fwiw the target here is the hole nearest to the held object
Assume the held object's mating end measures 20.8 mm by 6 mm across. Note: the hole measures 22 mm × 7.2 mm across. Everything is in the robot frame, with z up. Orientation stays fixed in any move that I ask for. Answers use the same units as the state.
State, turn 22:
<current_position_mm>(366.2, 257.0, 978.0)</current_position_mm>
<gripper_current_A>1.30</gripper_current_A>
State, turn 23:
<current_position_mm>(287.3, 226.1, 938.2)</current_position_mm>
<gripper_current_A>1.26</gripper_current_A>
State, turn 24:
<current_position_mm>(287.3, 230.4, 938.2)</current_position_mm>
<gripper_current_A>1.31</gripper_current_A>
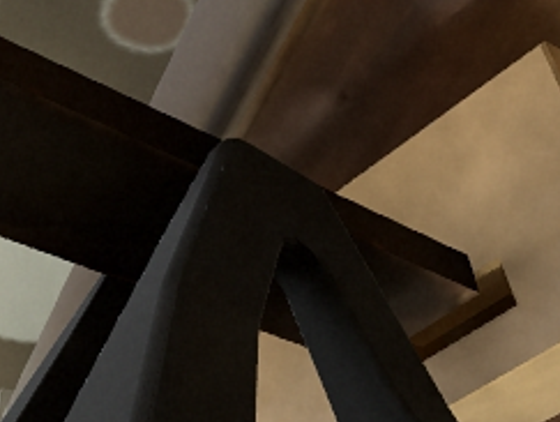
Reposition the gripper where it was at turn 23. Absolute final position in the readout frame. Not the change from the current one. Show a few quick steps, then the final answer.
Now at (287.3, 230.4, 938.2)
Move by (0.0, -4.3, 0.0)
x: 287.3 + 0.0 = 287.3
y: 230.4 - 4.3 = 226.1
z: 938.2 + 0.0 = 938.2
Answer: (287.3, 226.1, 938.2)
